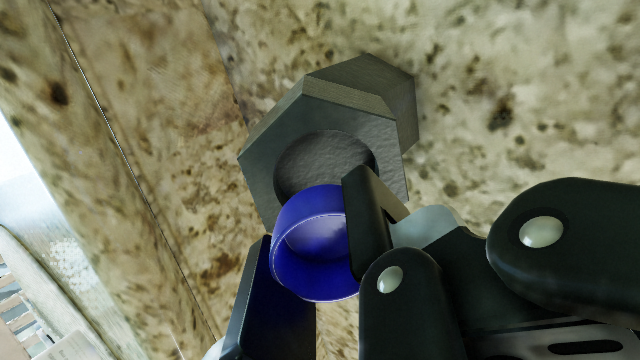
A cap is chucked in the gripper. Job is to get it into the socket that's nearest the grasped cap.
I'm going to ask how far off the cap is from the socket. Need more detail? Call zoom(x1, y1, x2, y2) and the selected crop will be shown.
zoom(170, 70, 400, 300)
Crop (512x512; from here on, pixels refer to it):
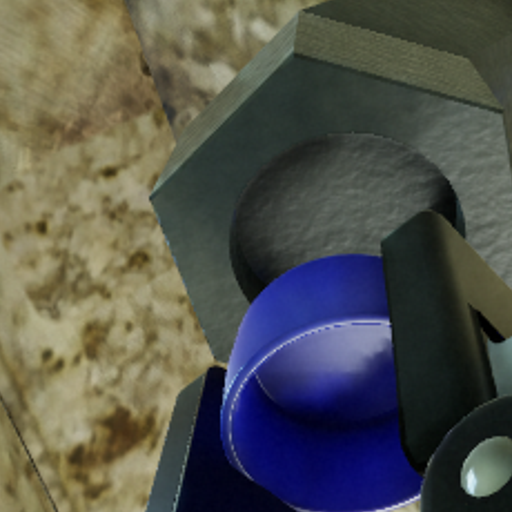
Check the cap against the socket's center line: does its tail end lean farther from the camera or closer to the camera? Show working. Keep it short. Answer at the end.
Leading end at [345, 342]
10 mm back along its center line: [352, 396]
If it were straight, that would be at [348, 392]
The difference has a component of 4.4 px farther from the camera
At about 6.85 px/mm, that's 4.4 / 6.85 = 0.6 mm
Its tail end leans asin(0.6 / 10) = 3° that way, so its leading end points closer to the camera
Answer: Farther
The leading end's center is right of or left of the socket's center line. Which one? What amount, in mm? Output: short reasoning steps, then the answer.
Leading end at [345, 342], socket at [347, 247]
Gap along the axis ≈ 19.1 mm
Pushed straight in, it lands at [342, 269]
Its miss has a component of 6.4 px left
Scale that way ≈ 6.71 px/mm
Offset = 6.4 / 6.71 = 1.0 mm
Answer: Left, 1.0 mm
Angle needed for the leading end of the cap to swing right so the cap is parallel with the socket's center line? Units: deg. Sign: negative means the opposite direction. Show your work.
Leading end at [345, 342]
10 mm back along its center line: [352, 396]
If it were straight, that would be at [348, 392]
The difference has a component of 4.5 px right
At about 8.61 px/mm, that's 4.5 / 8.61 = 0.5 mm
Its tail end leans asin(0.5 / 10) = 3° that way, so its leading end points left
Answer: +3
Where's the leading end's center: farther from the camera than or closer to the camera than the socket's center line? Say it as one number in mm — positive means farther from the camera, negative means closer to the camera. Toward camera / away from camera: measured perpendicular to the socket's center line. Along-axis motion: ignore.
+3.6
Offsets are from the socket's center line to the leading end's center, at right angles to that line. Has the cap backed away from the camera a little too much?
Yes
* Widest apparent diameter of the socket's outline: 237 px
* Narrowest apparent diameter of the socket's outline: 213 px
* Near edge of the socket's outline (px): [341, 132]
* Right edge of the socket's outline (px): [468, 241]
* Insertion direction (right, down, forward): [-0.01, -0.46, 0.89]
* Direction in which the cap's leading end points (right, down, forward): [-0.07, -0.51, 0.85]
